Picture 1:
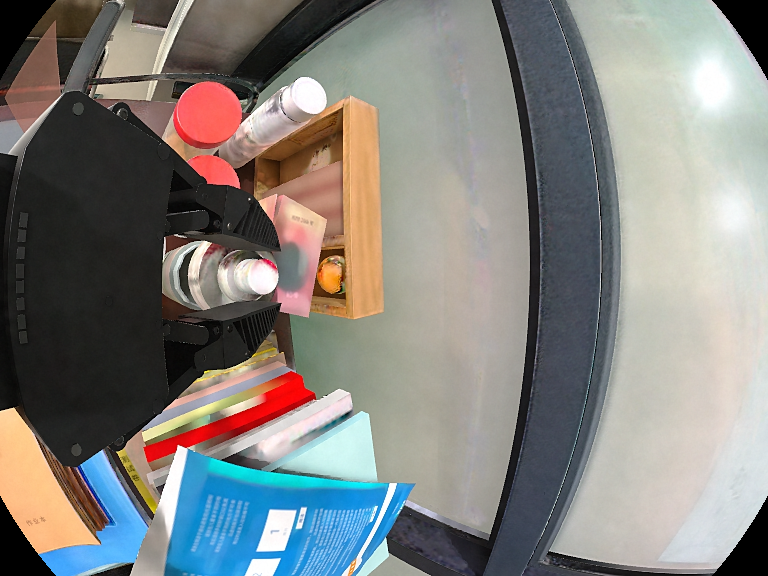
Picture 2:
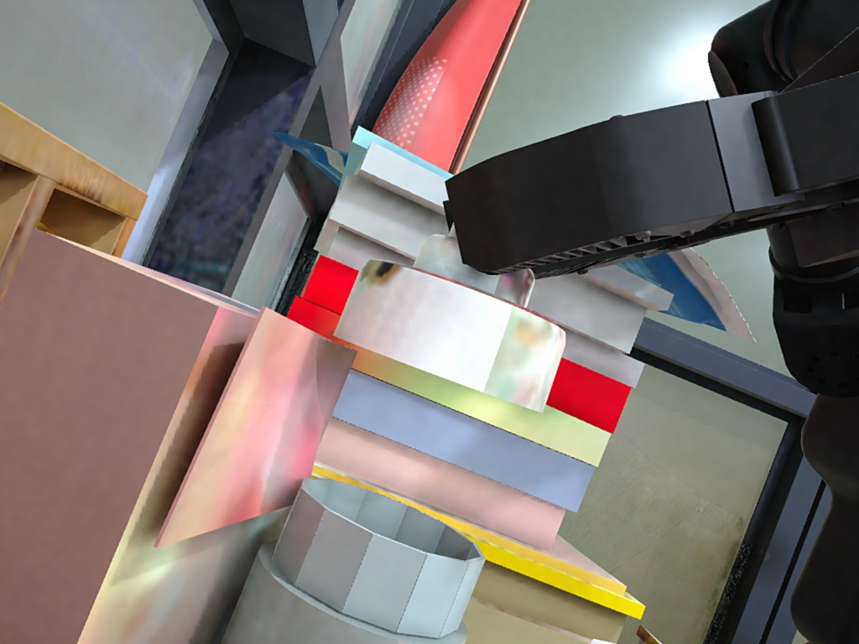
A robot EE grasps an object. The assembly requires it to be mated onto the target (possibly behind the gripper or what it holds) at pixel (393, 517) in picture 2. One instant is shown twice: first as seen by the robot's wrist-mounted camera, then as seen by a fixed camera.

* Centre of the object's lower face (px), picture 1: [228, 275]
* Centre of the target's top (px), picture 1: [207, 275]
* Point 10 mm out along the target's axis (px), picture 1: [211, 275]
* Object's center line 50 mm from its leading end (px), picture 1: [259, 276]
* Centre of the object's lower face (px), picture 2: [437, 373]
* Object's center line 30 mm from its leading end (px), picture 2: [474, 272]
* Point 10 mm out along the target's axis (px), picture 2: [406, 483]
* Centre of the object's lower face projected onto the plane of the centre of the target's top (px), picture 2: [380, 512]
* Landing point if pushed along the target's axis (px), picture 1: [211, 275]

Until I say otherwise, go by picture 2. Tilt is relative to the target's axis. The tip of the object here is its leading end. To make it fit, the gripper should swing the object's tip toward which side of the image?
Left

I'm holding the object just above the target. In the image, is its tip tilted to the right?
Yes
